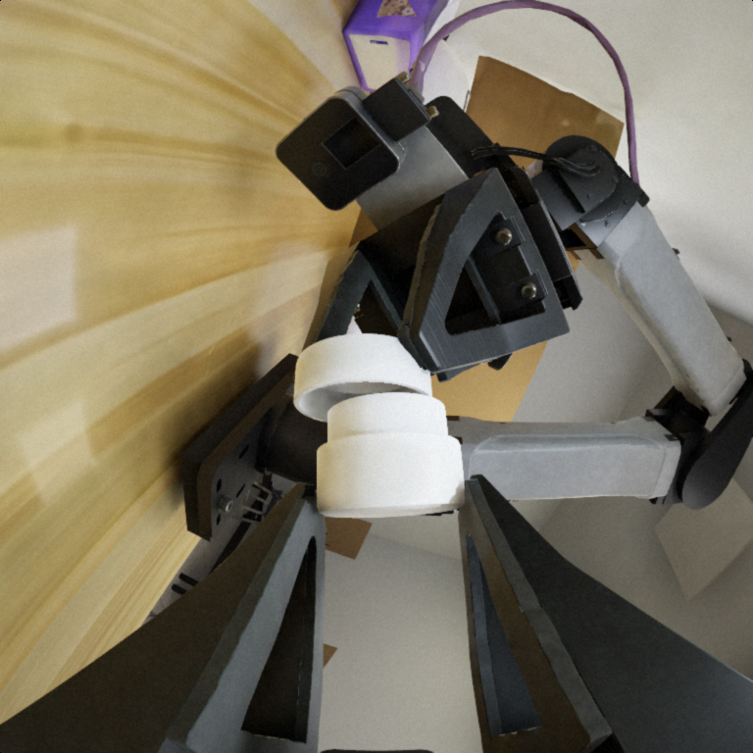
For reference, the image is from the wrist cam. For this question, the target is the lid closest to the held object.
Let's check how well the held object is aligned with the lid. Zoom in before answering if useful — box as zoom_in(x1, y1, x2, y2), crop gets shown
zoom_in(230, 310, 580, 660)
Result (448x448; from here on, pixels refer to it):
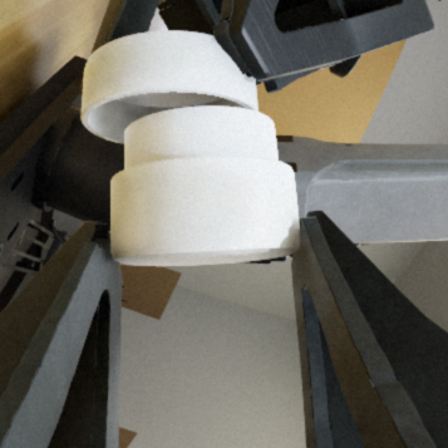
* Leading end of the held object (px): [199, 134]
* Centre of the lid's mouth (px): [169, 124]
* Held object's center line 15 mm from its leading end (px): [204, 211]
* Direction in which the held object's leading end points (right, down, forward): [-0.05, -0.91, 0.41]
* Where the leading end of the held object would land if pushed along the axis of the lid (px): [199, 126]
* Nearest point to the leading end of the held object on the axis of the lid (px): [170, 131]
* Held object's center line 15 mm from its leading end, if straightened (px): [202, 211]
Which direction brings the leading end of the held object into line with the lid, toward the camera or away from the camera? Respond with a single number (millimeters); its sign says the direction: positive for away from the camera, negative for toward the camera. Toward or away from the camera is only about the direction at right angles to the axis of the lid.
-1.9
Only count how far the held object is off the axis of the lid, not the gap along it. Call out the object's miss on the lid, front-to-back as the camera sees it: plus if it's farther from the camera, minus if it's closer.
+1.9 mm
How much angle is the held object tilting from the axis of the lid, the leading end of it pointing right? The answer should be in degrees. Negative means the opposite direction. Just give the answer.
-1
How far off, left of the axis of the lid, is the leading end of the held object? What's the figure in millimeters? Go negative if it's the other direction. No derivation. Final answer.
-5.6
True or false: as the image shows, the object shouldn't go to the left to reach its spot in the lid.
False
